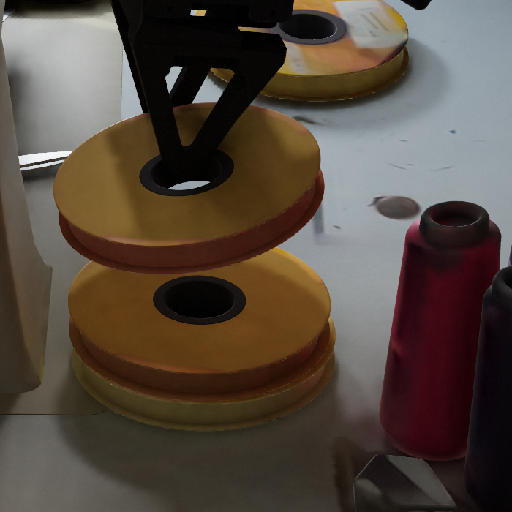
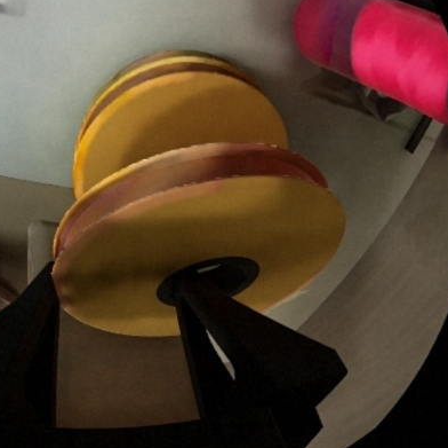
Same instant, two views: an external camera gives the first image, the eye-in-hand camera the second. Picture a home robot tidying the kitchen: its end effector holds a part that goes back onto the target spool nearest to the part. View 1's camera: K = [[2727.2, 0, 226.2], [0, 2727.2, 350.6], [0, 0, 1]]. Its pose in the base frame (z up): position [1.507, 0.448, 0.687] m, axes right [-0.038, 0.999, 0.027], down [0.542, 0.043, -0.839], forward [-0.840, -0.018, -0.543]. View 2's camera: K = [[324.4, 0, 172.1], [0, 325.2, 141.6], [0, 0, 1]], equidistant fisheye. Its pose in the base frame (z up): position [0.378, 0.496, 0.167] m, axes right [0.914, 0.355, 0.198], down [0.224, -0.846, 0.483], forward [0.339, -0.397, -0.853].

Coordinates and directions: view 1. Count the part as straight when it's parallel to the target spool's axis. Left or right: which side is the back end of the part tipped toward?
Left
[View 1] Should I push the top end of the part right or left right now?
Right
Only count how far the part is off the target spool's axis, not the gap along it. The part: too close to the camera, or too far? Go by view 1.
Too far
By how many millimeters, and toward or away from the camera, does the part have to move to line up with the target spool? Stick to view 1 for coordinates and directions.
4.9 mm toward the camera.
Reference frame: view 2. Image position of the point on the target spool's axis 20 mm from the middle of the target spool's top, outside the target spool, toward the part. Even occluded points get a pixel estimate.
(197, 204)
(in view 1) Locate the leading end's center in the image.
(191, 199)
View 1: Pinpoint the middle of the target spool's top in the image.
(199, 299)
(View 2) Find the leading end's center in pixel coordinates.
(201, 254)
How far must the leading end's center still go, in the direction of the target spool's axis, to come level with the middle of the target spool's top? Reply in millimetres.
49.2 mm
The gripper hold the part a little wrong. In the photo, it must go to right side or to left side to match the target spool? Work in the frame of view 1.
Right side
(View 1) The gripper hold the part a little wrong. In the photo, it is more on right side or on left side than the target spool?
Left side
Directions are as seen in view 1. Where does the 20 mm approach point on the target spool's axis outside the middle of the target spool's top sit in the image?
(200, 261)
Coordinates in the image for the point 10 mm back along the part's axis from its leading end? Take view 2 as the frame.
(206, 274)
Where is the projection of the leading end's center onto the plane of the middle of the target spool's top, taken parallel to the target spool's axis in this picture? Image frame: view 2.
(176, 186)
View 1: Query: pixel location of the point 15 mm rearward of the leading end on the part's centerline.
(187, 171)
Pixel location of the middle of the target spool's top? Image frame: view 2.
(188, 180)
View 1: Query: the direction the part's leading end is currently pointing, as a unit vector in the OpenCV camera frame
[0.12, 0.82, 0.56]
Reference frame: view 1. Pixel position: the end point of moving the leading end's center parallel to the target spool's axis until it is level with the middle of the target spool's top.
(189, 293)
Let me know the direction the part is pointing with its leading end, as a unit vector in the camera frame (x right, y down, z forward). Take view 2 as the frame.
[-0.18, -0.61, 0.77]
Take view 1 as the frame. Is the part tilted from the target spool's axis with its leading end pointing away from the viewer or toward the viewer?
away
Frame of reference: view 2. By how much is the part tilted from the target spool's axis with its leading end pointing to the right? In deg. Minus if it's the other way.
4
